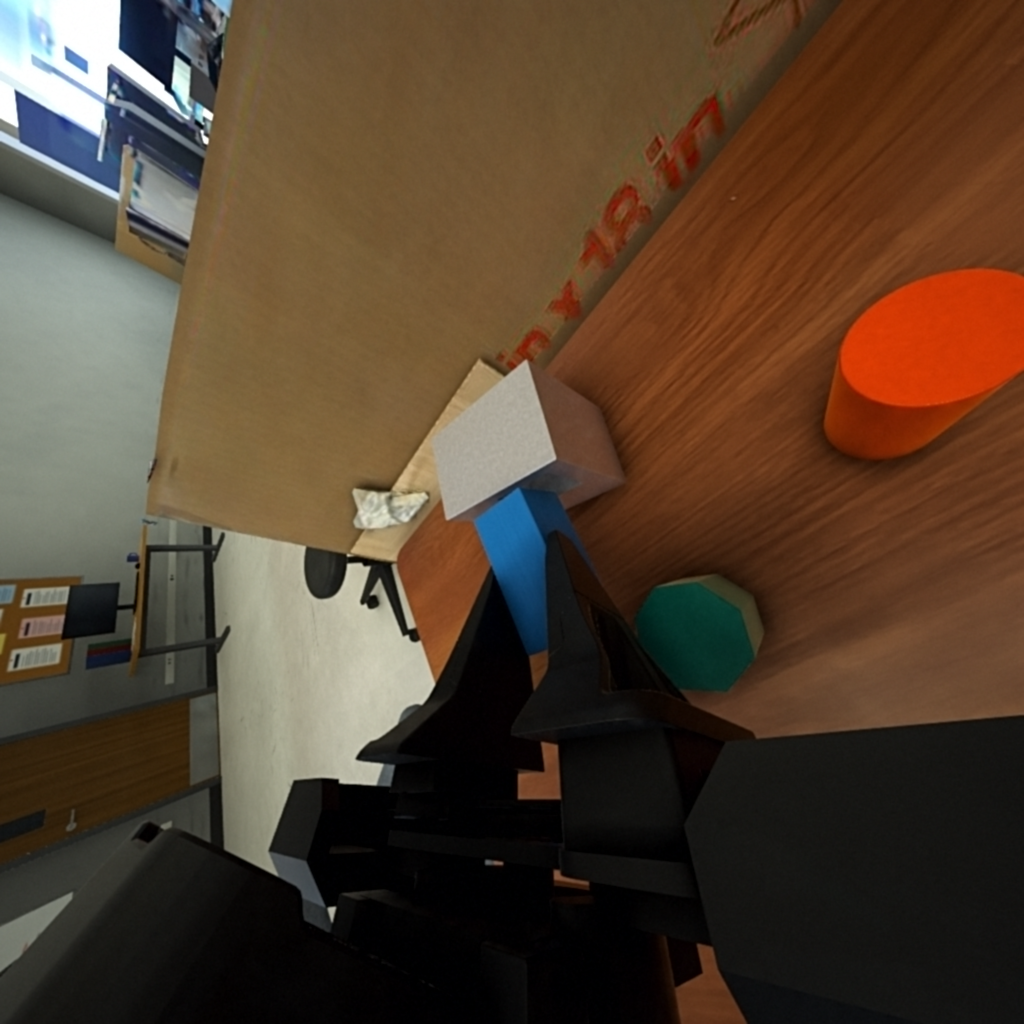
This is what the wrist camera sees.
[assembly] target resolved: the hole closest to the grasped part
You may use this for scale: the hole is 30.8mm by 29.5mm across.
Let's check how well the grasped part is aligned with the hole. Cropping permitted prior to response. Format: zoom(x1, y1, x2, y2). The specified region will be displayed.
zoom(390, 390, 630, 630)
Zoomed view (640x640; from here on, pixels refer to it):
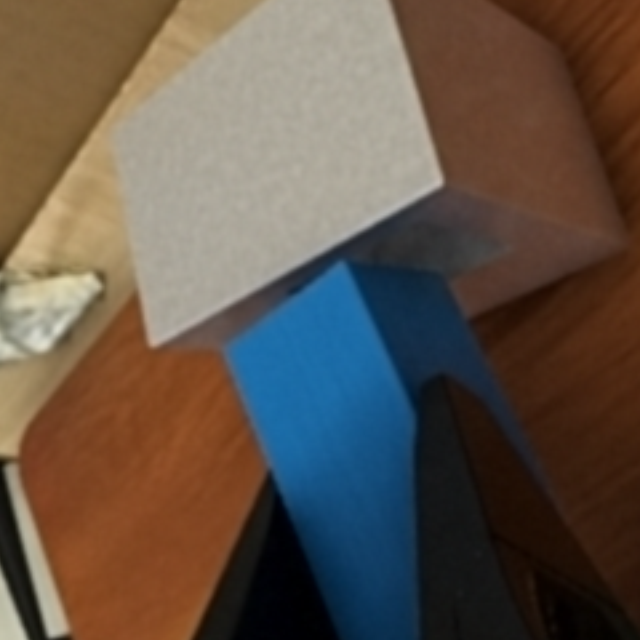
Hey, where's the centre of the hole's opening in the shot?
(403, 270)
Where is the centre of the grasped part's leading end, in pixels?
(334, 307)
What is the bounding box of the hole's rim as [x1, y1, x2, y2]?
[283, 220, 518, 308]
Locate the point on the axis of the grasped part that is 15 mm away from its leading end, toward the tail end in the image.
(370, 386)
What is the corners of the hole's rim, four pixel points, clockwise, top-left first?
(283, 293), (419, 220), (518, 247), (391, 308)
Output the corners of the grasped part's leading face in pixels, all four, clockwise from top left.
(220, 347), (341, 257), (441, 268), (328, 345)
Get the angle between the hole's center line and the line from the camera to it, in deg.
71
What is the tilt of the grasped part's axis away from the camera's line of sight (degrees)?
72
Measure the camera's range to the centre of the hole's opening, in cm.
15.7 cm
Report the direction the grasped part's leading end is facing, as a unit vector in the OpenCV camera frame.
[-0.39, -0.87, 0.30]
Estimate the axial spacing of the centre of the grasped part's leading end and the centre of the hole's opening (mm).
5.0
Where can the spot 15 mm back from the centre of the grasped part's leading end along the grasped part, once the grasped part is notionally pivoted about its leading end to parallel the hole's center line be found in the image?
(355, 392)
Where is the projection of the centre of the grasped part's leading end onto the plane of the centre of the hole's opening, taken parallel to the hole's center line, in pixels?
(327, 279)
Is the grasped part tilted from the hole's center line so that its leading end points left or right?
Left
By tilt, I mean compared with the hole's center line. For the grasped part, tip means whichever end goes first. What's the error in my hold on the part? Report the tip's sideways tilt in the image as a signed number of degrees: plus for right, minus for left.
-10°
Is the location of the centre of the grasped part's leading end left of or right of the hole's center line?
Left
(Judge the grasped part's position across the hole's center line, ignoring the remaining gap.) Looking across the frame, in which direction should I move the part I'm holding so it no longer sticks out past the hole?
To the right.
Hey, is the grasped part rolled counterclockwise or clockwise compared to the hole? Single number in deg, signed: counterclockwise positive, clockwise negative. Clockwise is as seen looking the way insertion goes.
-2
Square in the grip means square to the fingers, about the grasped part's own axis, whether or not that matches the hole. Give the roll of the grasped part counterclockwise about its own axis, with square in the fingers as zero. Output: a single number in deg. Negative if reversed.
0
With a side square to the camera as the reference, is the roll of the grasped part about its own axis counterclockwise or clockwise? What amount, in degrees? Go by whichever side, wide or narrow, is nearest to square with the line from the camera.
32 deg counterclockwise
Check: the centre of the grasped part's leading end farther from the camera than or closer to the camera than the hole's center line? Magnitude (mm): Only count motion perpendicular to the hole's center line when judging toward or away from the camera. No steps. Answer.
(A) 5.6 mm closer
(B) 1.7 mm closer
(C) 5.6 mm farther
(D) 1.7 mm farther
A
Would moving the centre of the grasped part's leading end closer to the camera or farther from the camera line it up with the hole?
Farther
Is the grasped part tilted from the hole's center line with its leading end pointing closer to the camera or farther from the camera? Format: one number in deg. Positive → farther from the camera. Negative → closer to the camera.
1
